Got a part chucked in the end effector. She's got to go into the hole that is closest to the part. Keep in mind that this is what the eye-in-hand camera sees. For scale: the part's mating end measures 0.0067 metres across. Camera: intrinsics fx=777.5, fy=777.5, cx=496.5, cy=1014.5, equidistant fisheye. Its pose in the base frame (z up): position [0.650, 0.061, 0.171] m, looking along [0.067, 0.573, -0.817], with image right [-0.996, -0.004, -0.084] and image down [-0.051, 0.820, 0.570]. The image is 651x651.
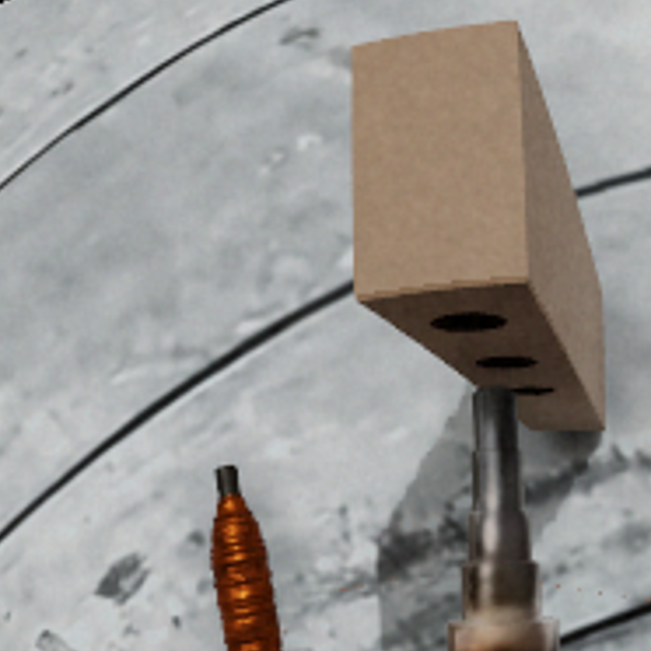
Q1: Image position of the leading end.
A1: (494, 389)

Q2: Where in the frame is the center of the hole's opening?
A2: (506, 362)

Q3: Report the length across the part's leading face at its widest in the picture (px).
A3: 45 px

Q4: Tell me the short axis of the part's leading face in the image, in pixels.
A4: 8 px

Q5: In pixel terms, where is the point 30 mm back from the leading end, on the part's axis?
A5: (501, 602)

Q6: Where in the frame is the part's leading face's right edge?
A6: (516, 388)

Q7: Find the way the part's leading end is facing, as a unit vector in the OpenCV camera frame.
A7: [-0.03, -0.83, -0.56]

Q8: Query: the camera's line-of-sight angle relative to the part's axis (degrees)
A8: 78.1°

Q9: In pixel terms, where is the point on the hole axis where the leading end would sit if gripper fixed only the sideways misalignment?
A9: (507, 383)

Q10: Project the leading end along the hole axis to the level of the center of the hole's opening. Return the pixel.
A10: (493, 369)

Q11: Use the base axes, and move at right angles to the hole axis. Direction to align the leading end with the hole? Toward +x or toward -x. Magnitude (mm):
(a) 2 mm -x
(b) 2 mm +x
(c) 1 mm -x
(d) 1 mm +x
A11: a

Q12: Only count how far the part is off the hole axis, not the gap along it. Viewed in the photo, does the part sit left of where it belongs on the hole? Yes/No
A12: Yes

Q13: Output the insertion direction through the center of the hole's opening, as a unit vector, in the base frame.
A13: [0.03, -1.00, 0.00]

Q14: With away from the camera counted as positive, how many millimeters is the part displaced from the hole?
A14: 4 mm

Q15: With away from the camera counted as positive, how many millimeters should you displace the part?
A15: -4 mm

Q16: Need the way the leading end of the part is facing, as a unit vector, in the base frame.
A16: [0.04, -1.00, -0.01]

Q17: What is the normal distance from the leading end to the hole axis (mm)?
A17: 5 mm
